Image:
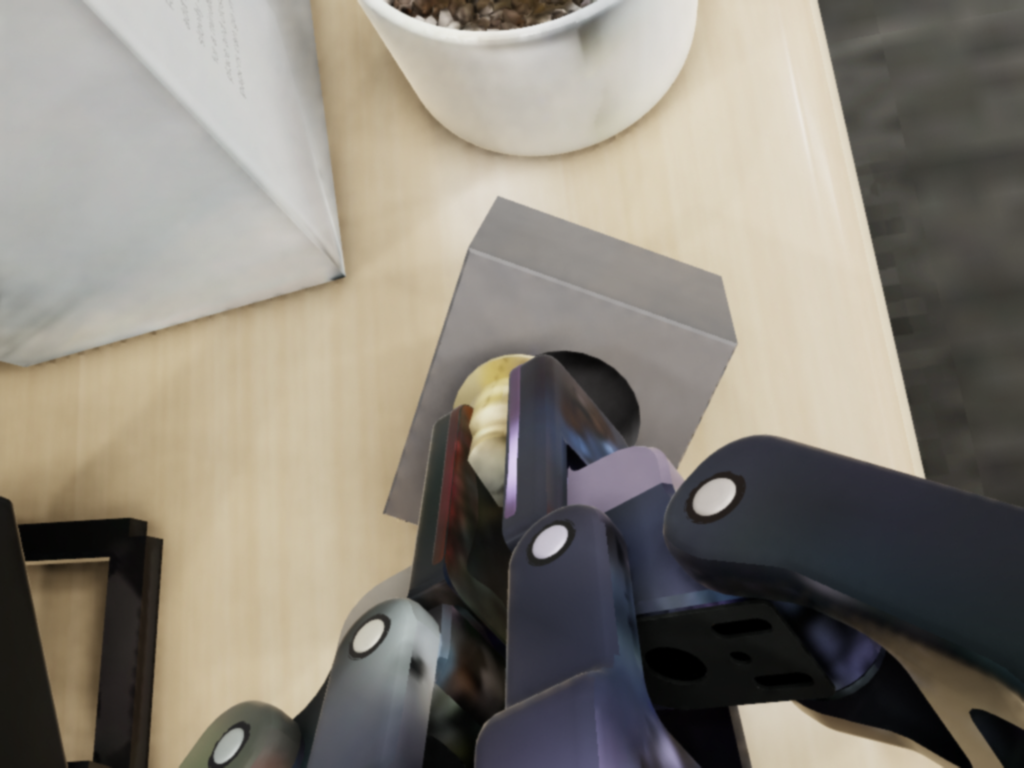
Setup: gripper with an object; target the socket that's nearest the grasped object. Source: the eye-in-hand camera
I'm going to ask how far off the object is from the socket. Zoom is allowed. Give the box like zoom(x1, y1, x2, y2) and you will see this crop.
zoom(330, 220, 760, 650)
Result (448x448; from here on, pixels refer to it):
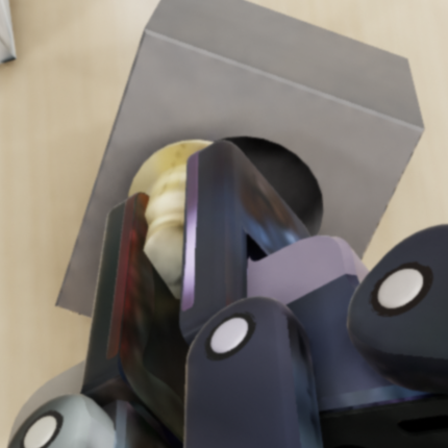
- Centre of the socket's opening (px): (244, 207)
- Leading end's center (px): (198, 208)
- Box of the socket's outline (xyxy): [168, 136, 323, 274]
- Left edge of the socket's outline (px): (168, 192)
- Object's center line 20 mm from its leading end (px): (173, 255)
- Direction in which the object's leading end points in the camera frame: [0.17, -0.27, 0.95]
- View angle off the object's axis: 20 degrees
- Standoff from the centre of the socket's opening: 3 mm
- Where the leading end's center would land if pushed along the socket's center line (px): (200, 198)
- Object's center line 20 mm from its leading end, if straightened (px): (180, 277)

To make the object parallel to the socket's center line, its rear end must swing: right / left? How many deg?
Right, 4 degrees

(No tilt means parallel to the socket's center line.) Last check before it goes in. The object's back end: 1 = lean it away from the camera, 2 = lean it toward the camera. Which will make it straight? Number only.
1

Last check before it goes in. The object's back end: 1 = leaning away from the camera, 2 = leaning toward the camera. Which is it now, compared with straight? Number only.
2
